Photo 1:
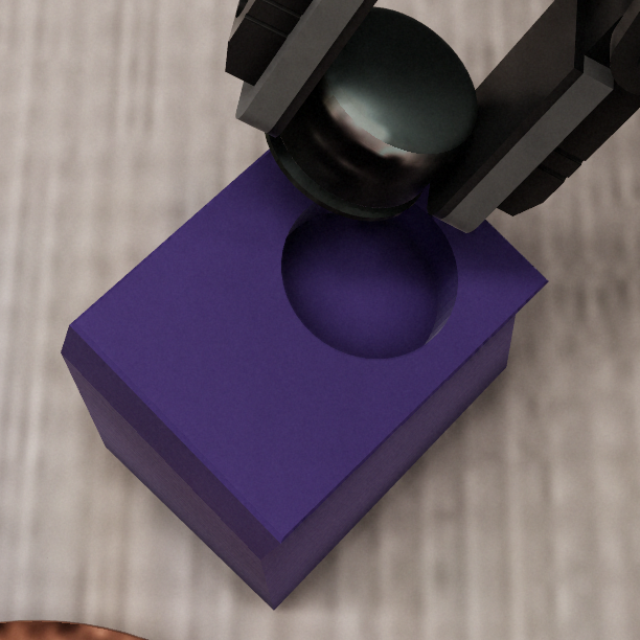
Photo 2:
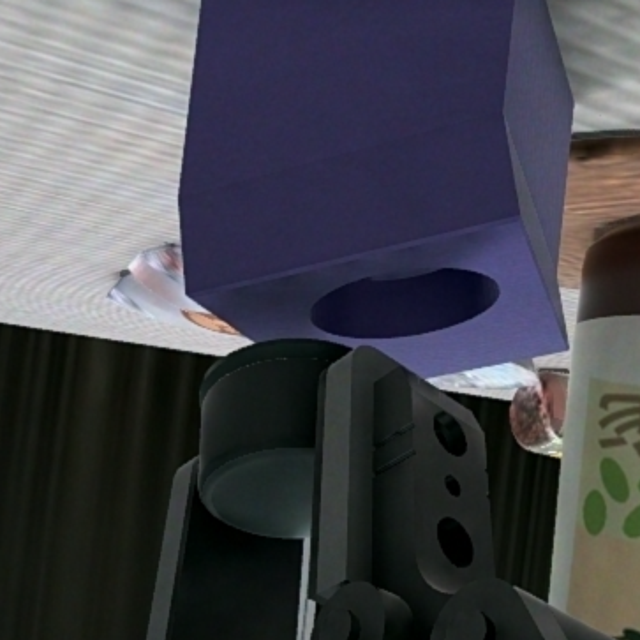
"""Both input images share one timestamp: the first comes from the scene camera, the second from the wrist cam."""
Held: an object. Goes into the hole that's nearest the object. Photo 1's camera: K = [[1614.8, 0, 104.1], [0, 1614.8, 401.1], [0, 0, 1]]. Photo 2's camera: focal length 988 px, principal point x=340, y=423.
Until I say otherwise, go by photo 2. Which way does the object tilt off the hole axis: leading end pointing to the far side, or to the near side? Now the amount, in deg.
far side, 19 degrees

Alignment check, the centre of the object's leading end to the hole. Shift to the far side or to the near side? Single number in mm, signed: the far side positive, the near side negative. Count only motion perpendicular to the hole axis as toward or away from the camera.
+1.9

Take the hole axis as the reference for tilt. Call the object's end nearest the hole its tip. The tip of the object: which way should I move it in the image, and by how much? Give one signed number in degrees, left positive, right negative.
3°

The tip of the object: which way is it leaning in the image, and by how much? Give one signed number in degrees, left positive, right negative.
-3°
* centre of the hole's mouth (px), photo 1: x=370, y=272
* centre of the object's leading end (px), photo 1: x=345, y=143
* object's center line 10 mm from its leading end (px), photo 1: x=376, y=107
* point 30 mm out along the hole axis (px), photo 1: x=424, y=204
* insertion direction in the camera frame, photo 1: [-0.12, 0.26, 0.96]
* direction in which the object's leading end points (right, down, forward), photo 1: [-0.36, 0.44, 0.82]
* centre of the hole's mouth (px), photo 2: x=404, y=306
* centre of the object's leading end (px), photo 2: x=296, y=396
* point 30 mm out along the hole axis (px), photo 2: x=429, y=491
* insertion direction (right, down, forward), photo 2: [-0.11, -0.96, 0.24]
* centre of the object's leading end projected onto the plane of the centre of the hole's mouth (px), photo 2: x=287, y=316
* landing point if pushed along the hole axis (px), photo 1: x=325, y=175
